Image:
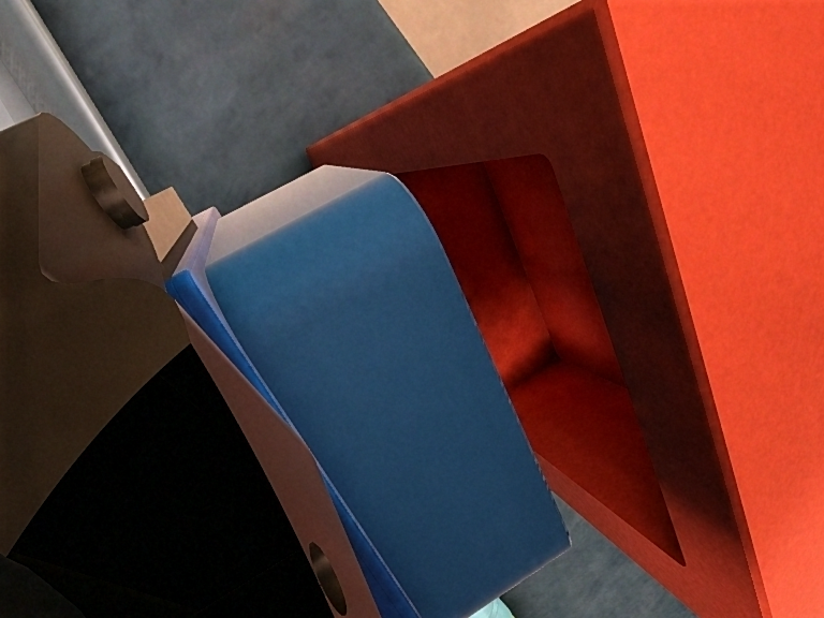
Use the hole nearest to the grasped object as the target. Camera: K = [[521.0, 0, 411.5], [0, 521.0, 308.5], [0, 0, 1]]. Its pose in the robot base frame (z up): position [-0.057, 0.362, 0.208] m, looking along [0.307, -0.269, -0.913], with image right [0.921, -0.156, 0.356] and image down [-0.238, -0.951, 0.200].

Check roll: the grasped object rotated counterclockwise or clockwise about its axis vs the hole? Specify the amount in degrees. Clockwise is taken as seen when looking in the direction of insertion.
3° clockwise
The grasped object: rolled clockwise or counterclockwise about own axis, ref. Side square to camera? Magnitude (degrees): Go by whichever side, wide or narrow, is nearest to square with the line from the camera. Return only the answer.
26° clockwise
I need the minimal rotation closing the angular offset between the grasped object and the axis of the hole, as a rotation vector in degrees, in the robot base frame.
[-1, 4, -1]
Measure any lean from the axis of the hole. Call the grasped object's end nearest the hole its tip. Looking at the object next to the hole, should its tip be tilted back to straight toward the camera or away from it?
Its tip should be tilted back away from the camera.
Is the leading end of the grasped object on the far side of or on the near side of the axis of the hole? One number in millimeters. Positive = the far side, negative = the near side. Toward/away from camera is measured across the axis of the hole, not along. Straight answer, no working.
-4.7
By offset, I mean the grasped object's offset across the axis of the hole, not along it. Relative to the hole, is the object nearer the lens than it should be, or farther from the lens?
Nearer
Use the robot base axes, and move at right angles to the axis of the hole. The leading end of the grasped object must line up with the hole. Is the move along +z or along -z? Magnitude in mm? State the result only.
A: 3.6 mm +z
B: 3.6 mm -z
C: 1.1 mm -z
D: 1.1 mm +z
C
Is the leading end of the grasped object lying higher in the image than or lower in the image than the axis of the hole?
Higher
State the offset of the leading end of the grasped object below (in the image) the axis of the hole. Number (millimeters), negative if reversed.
-7.1
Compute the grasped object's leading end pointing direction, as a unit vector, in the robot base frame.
[0.95, 0.29, 0.08]
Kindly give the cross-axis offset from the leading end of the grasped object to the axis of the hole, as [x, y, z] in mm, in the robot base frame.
[2.3, -8.1, -1.1]
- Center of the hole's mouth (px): (499, 335)
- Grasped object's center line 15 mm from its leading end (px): (352, 375)
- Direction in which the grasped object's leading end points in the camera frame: [0.86, -0.49, 0.14]
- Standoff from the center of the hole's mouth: 11.9 mm
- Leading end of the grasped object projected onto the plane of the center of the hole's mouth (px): (486, 296)
